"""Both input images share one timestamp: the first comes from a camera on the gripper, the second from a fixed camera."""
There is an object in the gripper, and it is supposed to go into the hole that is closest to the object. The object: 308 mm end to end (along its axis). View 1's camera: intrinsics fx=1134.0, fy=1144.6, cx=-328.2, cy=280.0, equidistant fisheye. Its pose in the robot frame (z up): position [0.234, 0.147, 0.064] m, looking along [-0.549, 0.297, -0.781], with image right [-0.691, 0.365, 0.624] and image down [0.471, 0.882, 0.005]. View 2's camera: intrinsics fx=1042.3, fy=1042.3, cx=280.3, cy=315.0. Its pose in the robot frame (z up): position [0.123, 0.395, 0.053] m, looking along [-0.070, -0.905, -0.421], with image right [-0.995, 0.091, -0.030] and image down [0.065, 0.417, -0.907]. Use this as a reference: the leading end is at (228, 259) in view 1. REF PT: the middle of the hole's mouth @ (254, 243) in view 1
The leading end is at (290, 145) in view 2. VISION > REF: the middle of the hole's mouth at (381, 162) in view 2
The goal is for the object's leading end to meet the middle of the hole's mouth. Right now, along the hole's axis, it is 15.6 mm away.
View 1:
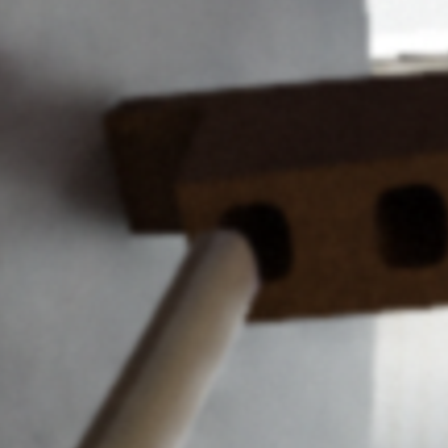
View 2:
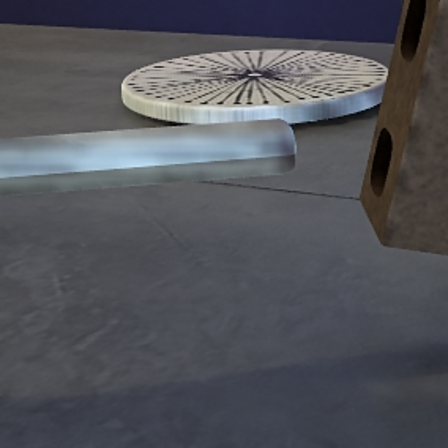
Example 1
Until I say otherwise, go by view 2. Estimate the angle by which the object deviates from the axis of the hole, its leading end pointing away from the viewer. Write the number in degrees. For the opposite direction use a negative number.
+5

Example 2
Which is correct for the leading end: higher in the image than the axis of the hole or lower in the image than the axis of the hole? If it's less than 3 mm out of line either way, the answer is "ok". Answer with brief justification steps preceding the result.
Leading end at (290, 145), hole at (381, 162)
Gap along the axis ≈ 15.6 mm
Pushed straight in, it lands at (374, 158)
Its miss has a component of 3.0 px toward the top of the picture
Scale that way ≈ 5.66 px/mm
Offset = 3.0 / 5.66 = 0.5 mm
Answer: ok

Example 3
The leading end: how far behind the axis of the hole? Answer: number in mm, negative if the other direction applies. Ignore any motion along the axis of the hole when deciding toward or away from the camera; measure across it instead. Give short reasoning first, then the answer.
View 2: leading end at (290, 145), hole at (381, 162)
View 1: leading end at (228, 259), hole at (254, 243)
Let g be the gap along the axis, d the offset away from view 2's camera, and s the offset downward in view 2
s ≈ -0.5 mm
In view 2 it looks 16.5 mm out along the axis: 0.97 g + 0.23 d = 16.5
In view 1 it looks 3.1 mm out along the axis: 0.45 g - 0.69 d + 0.56 s = 3.1
Solving: g = 15.7 mm, d = 5.4 mm
Answer: +5.4
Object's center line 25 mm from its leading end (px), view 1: (159, 383)
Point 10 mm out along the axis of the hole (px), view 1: (246, 275)
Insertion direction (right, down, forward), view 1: [0.54, -0.46, 0.70]
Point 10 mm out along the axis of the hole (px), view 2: (325, 153)
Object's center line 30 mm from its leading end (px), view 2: (123, 162)
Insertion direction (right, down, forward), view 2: [0.98, 0.13, 0.16]
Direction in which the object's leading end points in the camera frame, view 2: [0.97, -0.13, 0.20]
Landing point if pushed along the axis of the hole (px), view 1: (242, 211)
